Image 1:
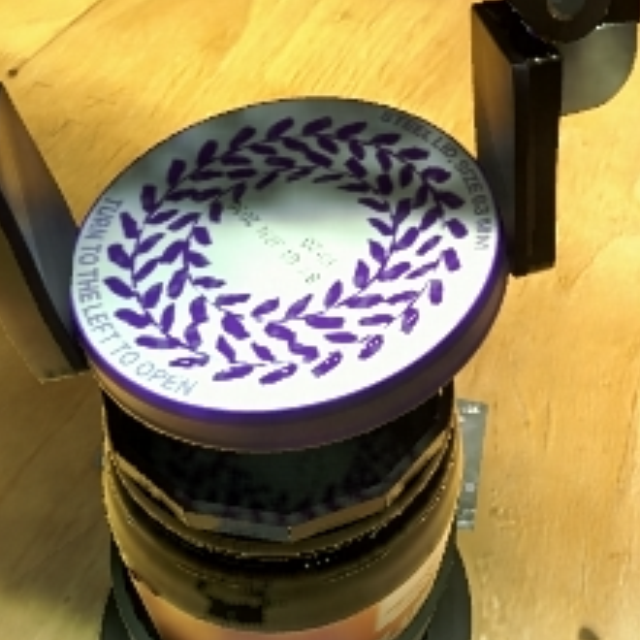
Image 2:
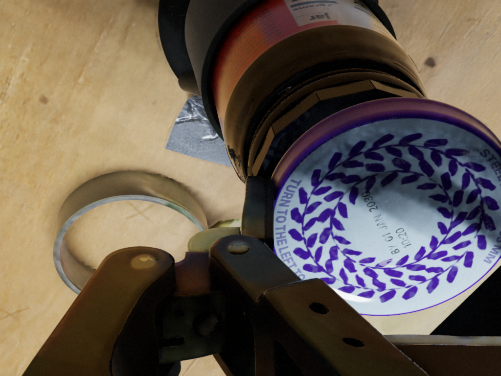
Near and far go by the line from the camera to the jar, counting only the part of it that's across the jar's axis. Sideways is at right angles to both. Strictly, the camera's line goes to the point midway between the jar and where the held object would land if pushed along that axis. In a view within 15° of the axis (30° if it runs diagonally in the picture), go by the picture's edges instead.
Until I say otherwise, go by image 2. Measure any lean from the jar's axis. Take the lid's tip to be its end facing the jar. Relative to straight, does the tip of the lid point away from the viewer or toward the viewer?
away
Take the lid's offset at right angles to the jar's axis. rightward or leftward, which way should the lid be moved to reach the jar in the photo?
leftward
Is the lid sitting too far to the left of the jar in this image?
No
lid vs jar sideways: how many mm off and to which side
4.6 mm, right
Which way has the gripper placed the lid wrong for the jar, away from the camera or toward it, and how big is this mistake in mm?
Toward the camera, 2.2 mm.
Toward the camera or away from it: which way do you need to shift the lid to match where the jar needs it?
Away
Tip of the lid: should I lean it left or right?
Left.
